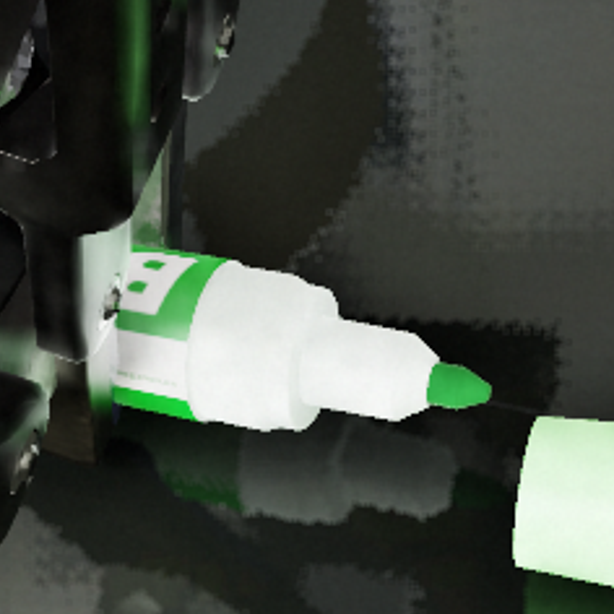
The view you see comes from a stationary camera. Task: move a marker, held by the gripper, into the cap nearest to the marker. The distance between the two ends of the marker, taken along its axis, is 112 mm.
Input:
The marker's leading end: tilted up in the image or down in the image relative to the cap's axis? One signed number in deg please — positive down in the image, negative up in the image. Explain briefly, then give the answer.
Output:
Leading end at (489, 393)
30 mm back along its center line: (221, 342)
If it were straight, that would be at (214, 359)
The difference has a component of 18.8 px up in the image
At about 9.18 px/mm, that's 18.8 / 9.18 = 2.0 mm
Its back end leans asin(2.0 / 30) = 4° that way, so its leading end points down in the image
Answer: +4

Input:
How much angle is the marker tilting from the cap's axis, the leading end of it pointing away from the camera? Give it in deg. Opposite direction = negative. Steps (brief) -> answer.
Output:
Leading end at (489, 393)
30 mm back along its center line: (221, 342)
If it were straight, that would be at (214, 359)
The difference has a component of 3.8 px away from the camera
At about 3.05 px/mm, that's 3.8 / 3.05 = 1.2 mm
Its back end leans asin(1.2 / 30) = 2° that way, so its leading end points towards the camera
Answer: -2

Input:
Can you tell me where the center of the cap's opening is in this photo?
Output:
(528, 491)

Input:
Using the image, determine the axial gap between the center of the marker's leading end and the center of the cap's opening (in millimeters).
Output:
5.4 mm

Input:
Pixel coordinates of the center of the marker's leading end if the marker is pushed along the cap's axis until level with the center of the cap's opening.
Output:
(542, 400)

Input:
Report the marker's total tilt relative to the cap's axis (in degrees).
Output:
5 degrees
